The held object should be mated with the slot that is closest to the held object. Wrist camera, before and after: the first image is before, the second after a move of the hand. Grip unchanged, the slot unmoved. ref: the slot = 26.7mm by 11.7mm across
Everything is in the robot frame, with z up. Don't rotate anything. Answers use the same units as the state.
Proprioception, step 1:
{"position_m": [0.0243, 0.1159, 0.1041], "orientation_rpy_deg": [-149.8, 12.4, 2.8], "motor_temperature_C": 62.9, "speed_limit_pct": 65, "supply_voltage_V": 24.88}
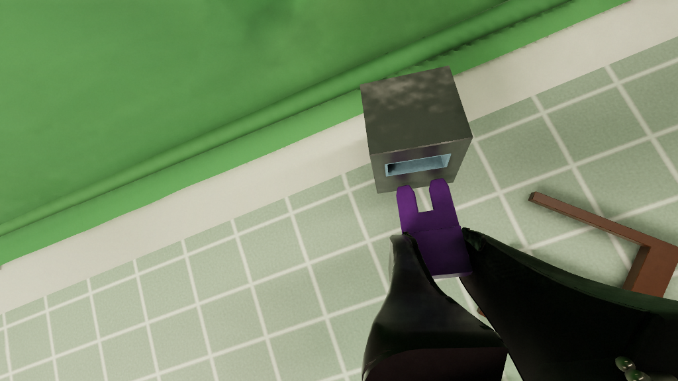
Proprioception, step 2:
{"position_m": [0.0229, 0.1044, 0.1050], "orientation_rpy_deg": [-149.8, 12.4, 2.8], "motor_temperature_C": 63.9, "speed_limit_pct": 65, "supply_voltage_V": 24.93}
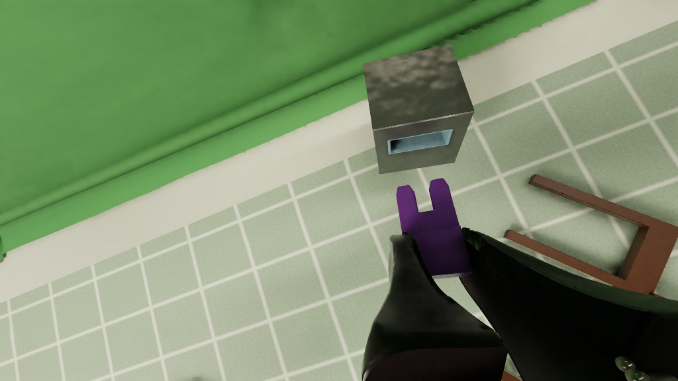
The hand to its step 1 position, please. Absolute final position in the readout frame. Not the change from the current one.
[0.0243, 0.1159, 0.1041]
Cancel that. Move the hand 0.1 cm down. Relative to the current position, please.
[0.0000, 0.0000, -0.0010]
